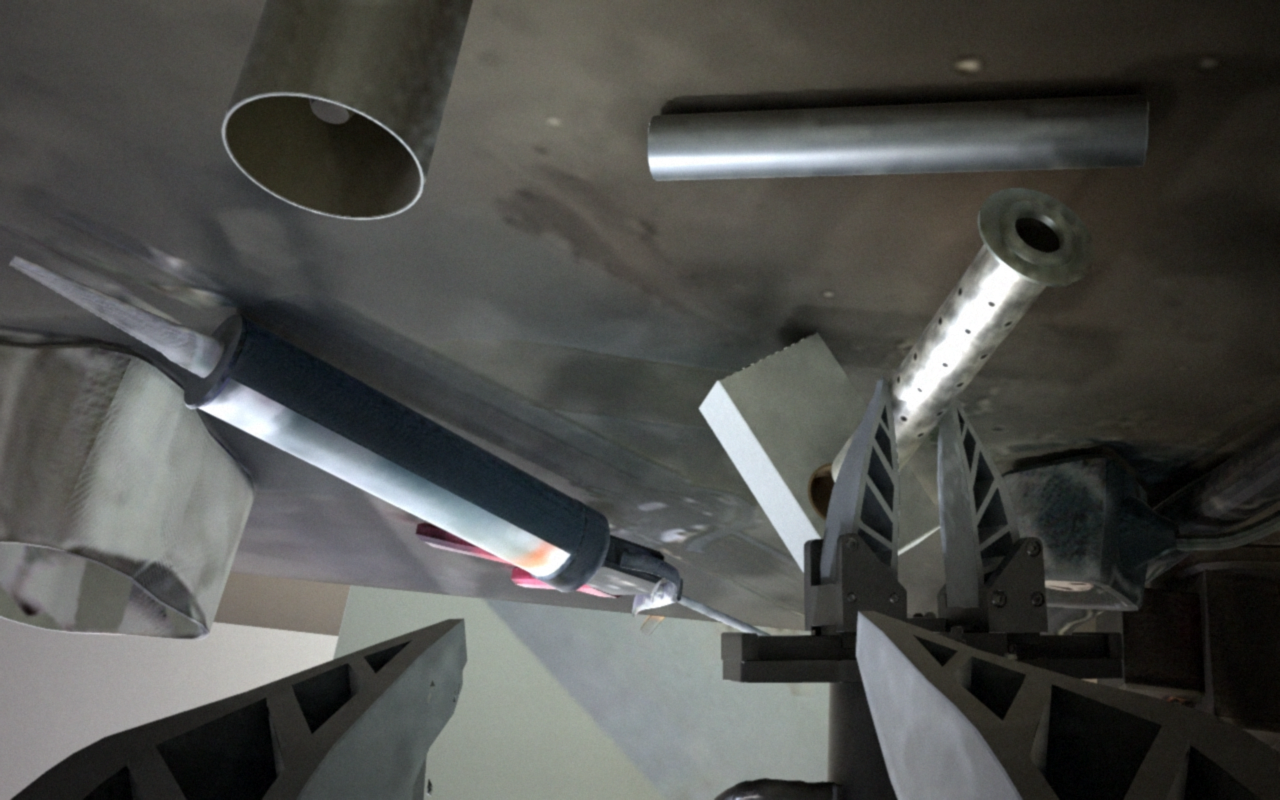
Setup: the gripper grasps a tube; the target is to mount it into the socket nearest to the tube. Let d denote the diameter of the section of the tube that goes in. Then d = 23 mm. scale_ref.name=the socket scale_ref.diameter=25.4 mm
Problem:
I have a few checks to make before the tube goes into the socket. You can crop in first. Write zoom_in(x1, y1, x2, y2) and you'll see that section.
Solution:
zoom_in(770, 370, 970, 570)
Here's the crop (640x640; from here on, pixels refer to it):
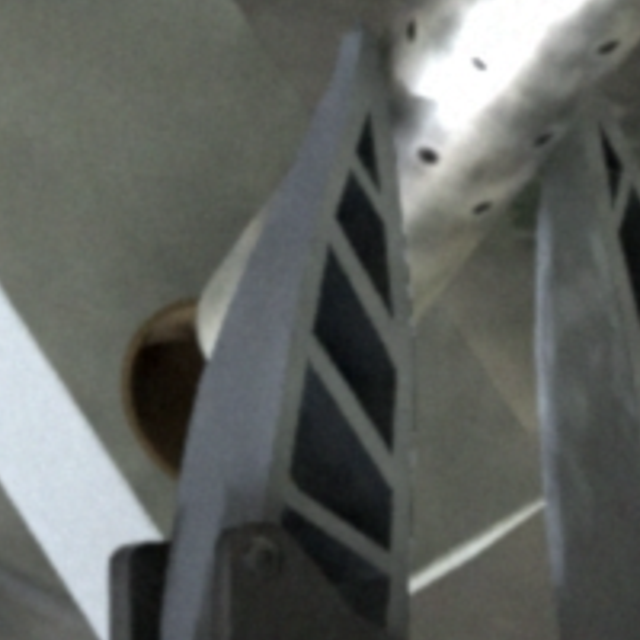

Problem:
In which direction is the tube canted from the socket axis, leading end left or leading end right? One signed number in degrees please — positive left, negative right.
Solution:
0

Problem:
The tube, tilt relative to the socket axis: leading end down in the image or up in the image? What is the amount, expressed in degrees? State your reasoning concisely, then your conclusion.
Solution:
Leading end at [283, 338]
50 mm back along its center line: [441, 125]
If it were straight, that would be at [451, 182]
The difference has a component of 59.3 px up in the image
At about 8.09 px/mm, that's 59.3 / 8.09 = 7.3 mm
Its rear end leans asin(7.3 / 50) = 8° that way, so its leading end points down in the image
So: 8° down

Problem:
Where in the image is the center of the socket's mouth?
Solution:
[222, 397]

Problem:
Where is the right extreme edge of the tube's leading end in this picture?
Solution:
[370, 345]

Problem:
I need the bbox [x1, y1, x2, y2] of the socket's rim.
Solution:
[129, 305, 315, 491]

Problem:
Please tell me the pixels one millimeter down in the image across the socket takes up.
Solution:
7.3

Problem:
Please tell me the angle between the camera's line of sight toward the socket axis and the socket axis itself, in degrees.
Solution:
30

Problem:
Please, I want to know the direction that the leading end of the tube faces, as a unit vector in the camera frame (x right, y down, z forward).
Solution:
[-0.22, 0.53, 0.82]

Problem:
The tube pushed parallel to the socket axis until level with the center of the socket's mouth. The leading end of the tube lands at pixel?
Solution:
[222, 395]
